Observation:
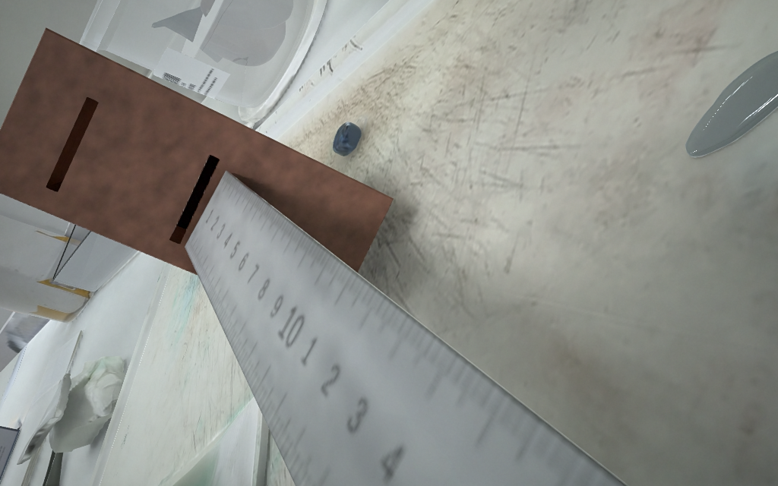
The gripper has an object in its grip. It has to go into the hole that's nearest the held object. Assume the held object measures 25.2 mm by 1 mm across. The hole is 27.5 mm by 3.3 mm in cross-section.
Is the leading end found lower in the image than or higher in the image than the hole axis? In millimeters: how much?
lower, 2.7 mm
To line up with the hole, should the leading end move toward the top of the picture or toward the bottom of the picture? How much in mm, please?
up, 2.7 mm
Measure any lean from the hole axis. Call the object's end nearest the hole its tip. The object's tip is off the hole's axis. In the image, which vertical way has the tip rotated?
Up
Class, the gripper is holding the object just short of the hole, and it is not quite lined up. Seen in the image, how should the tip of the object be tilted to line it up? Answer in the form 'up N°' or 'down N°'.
down 3.8°
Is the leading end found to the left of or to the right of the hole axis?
right
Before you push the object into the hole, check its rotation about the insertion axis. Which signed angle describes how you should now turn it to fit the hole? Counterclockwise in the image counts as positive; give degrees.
+3.3°
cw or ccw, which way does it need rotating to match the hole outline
ccw
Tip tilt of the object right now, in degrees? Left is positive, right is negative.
+9.2°
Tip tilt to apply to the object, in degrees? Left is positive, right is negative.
-9.2°
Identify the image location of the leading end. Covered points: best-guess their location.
(206, 209)
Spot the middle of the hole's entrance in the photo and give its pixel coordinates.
(194, 199)
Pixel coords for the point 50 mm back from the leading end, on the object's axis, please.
(237, 250)
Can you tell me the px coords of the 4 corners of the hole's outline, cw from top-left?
(209, 154), (220, 159), (179, 244), (169, 239)
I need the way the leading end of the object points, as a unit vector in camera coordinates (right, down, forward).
[-0.38, -0.23, 0.90]
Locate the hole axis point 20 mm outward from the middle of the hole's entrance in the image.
(190, 207)
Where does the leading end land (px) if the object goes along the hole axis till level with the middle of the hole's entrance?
(206, 208)
